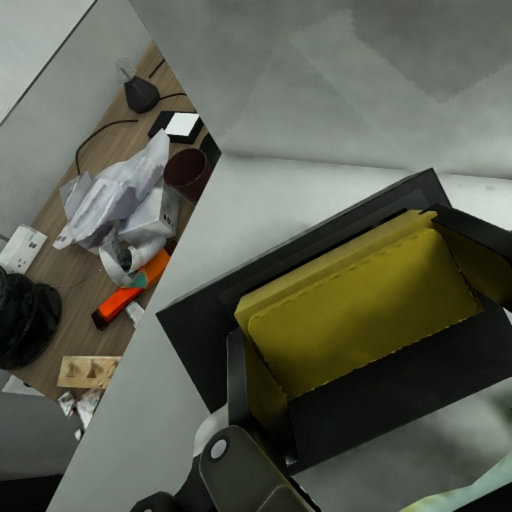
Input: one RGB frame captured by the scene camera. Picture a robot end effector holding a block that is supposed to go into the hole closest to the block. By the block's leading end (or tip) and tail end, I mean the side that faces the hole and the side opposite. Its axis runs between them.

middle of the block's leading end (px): (344, 295)
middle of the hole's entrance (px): (341, 293)
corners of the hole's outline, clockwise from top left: (238, 294), (405, 207), (449, 292), (282, 373)
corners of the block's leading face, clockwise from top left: (240, 297), (411, 209), (452, 293), (283, 373)
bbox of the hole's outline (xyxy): [238, 207, 449, 373]
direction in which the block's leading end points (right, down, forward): [0.07, -0.15, 0.99]
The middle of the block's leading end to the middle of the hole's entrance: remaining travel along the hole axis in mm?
Hard to tell when looking along the axis: about 1 to 15 mm. A side view would help.
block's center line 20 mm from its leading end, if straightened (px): (357, 309)
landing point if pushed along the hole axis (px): (342, 293)
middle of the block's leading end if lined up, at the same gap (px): (343, 295)
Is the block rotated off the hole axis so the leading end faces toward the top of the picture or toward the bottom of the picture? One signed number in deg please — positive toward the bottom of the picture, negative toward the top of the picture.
-4
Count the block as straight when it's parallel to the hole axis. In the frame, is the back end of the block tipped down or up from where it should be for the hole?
down
